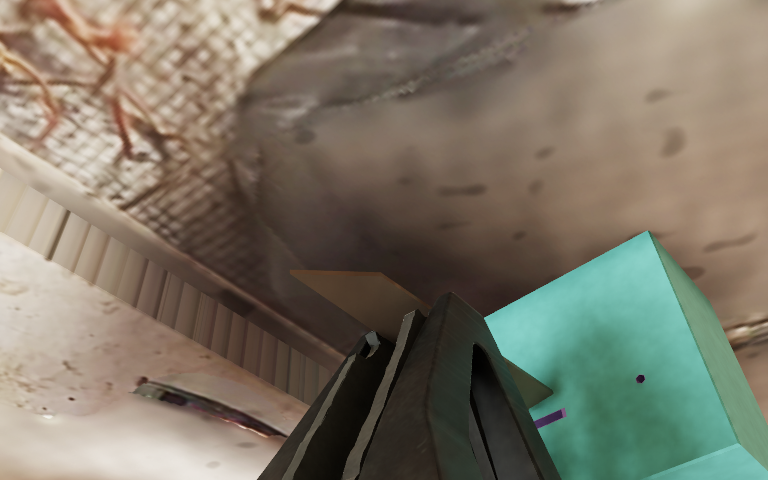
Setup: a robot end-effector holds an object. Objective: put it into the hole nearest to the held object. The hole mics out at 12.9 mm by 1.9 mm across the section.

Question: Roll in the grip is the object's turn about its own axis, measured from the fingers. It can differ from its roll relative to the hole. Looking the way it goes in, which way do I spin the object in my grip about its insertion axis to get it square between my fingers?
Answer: Clockwise
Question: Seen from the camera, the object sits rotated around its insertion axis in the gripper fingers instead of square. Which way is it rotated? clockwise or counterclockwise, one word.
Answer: counterclockwise
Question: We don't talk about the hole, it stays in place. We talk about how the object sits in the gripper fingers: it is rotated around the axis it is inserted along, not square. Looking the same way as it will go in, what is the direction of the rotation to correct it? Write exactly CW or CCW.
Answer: CW
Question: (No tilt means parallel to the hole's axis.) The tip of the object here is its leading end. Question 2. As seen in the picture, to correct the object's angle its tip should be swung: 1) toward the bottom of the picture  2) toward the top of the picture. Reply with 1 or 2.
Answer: 1
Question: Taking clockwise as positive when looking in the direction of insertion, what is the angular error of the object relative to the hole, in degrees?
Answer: -7°
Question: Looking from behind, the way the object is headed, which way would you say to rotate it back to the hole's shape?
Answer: Clockwise.
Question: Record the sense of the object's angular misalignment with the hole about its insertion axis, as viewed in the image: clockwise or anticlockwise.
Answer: anticlockwise
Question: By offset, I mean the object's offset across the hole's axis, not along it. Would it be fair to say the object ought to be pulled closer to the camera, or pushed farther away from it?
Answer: pulled
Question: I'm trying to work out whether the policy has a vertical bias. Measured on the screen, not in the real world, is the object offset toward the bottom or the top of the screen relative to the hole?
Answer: Top
